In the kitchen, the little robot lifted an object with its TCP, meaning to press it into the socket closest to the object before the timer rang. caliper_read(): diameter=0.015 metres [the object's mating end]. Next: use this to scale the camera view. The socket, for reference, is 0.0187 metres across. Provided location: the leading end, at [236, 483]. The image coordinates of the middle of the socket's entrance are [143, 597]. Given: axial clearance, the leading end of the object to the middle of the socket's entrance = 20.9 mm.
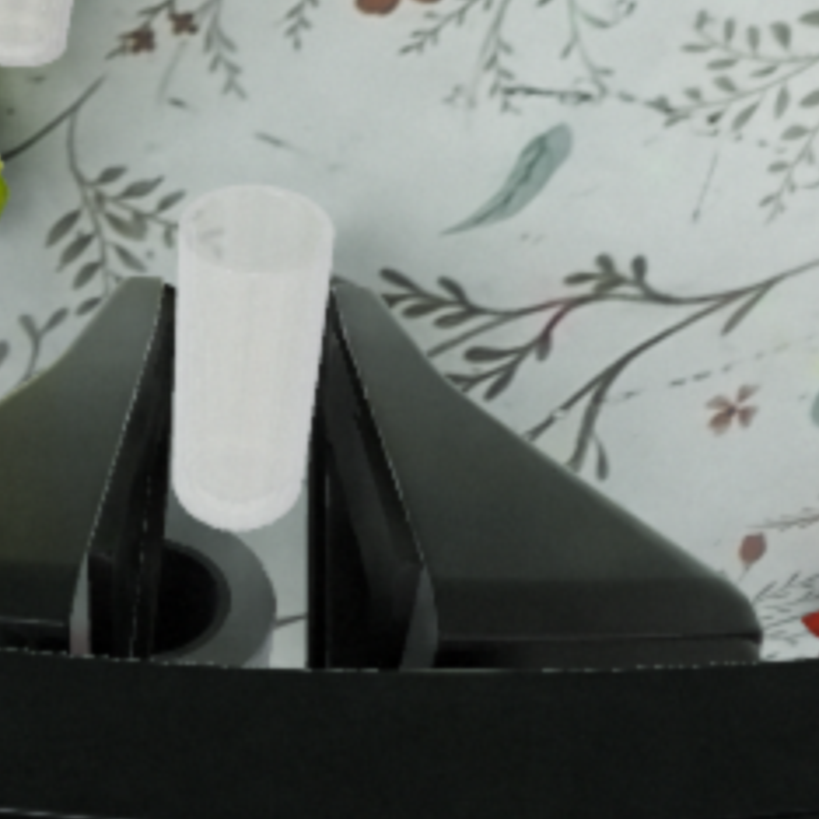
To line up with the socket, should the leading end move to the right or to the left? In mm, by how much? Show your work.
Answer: Leading end at [236, 483], socket at [143, 597]
Gap along the axis ≈ 20.9 mm
Pushed straight in, it lands at [226, 603]
Its miss has a component of 83.3 px to the right
Scale that way ≈ 8.11 px/mm
Offset = 83.3 / 8.11 = 10.3 mm
=> 10.3 mm left
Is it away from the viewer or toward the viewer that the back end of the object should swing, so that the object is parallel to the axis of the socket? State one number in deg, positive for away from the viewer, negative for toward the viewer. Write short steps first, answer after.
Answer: Leading end at [236, 483]
30 mm back along its center line: [253, 279]
If it were straight, that would be at [252, 269]
The difference has a component of 9.3 px toward the viewer
At about 5.65 px/mm, that's 9.3 / 5.65 = 1.6 mm
Its back end leans asin(1.6 / 30) = 3° that way, so its leading end points away from the viewer
=> 3
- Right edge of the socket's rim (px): [220, 600]
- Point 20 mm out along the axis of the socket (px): [146, 483]
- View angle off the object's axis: 43°
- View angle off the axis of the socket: 41°
